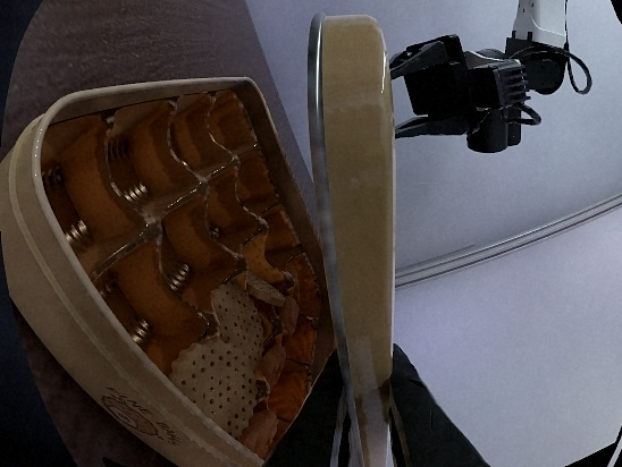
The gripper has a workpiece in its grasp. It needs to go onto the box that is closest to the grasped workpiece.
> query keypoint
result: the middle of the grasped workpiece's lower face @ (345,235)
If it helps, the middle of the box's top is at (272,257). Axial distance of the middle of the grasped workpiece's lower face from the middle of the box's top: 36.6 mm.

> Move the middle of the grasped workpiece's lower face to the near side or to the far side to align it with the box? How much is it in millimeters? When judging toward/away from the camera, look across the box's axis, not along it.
Near side, 12 mm
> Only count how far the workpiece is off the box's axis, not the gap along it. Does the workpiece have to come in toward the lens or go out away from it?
in
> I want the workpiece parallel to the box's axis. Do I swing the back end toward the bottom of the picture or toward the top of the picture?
Up
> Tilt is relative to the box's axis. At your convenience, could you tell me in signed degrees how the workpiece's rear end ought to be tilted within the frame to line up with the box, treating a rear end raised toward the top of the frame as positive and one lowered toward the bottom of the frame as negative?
+13°
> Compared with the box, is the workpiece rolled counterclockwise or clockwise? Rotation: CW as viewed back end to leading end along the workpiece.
Counterclockwise
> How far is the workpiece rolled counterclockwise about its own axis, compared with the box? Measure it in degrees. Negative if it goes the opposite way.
+4
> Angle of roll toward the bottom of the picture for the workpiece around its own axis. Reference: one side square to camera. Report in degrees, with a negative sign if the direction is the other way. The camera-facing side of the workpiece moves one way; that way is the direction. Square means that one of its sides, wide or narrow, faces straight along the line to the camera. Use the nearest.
+32
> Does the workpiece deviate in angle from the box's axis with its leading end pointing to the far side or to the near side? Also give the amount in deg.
Near side, 8°
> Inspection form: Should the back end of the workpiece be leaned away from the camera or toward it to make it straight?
The back end should be leaned 8° toward the camera.
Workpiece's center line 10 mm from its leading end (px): (365,234)
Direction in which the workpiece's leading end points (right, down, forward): [-1.00, 0.06, -0.03]
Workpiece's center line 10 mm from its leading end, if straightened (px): (364,230)
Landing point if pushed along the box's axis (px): (280,253)
